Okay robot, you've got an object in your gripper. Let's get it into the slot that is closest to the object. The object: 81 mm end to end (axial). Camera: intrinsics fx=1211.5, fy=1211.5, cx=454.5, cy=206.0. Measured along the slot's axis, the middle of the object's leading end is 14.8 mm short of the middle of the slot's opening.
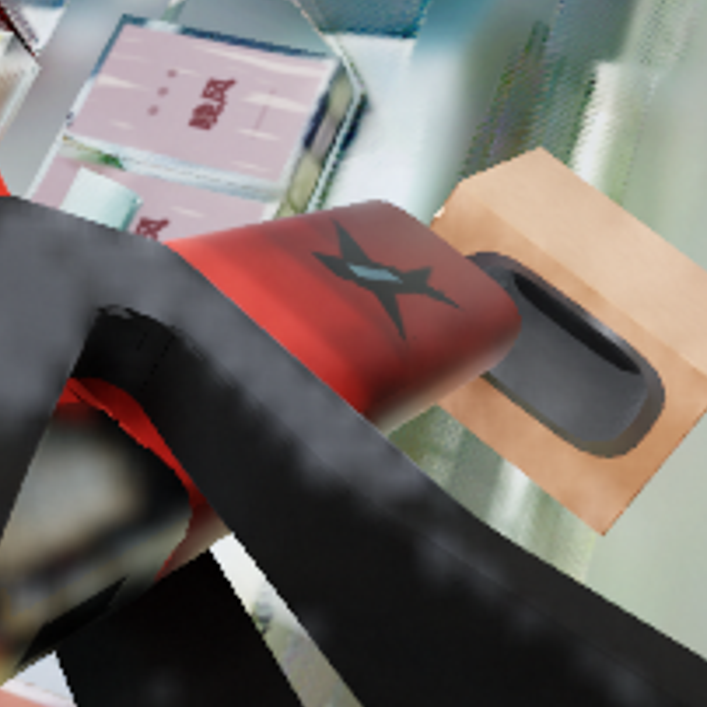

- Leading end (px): [434, 280]
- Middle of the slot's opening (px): [545, 354]
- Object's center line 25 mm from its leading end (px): [331, 320]
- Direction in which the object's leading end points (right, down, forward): [0.37, -0.09, 0.93]
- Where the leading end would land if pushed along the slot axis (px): [473, 255]
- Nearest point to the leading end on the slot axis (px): [513, 389]

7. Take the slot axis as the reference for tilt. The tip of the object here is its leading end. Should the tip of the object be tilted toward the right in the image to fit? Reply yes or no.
no

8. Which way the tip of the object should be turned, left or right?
It should be turned to the left.

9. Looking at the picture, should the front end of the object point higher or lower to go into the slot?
higher

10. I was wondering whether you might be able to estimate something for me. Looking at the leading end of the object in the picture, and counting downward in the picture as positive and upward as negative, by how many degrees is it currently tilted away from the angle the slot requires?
+3°

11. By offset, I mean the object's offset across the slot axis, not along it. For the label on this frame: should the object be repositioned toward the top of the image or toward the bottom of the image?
Bottom

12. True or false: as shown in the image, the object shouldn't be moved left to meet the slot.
True

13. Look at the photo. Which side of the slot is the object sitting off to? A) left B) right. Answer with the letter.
A
